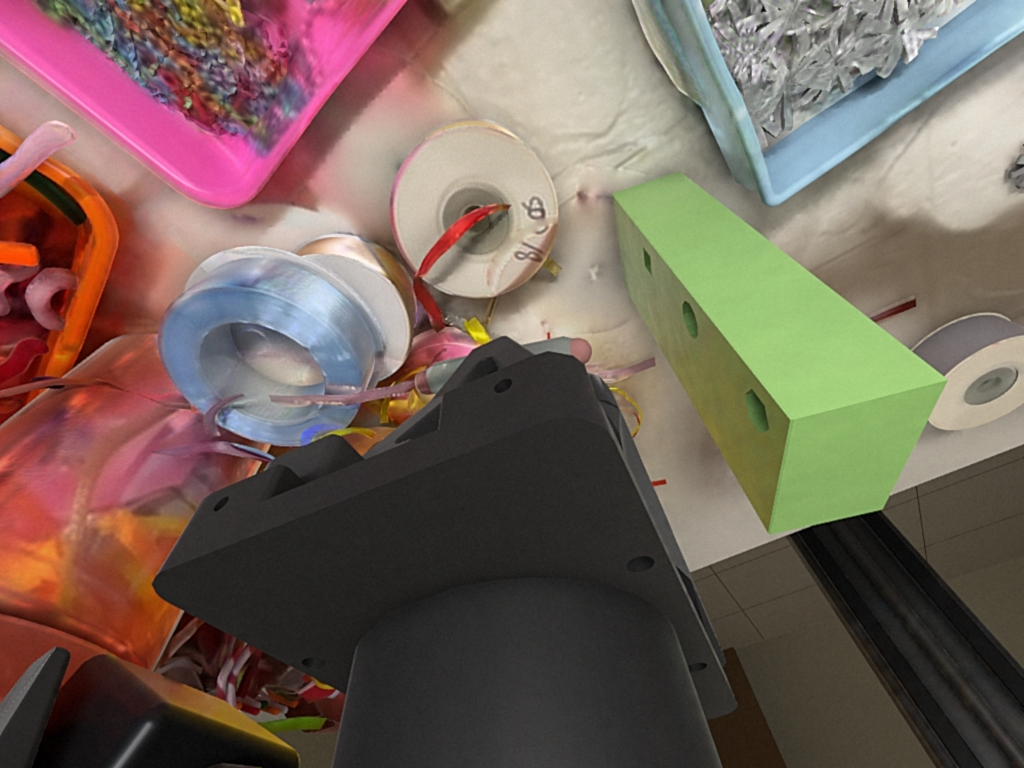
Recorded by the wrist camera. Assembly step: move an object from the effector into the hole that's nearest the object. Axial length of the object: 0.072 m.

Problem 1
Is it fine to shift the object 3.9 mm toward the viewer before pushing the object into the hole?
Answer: Not yet. That move goes the wrong way. Swing the object's back end 5° toward the bottom of the picture and 22° toward the viewer, pivoting on its leading end. Shift the object 3.9 mm away from the viewer. Then guide it straight in.
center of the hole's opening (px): (689, 319)
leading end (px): (590, 349)
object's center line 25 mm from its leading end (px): (521, 362)
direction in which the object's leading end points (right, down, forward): [0.87, -0.15, -0.47]
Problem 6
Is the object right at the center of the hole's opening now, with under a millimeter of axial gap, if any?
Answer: no
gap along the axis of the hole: 32.8 mm
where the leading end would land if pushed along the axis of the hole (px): (693, 319)
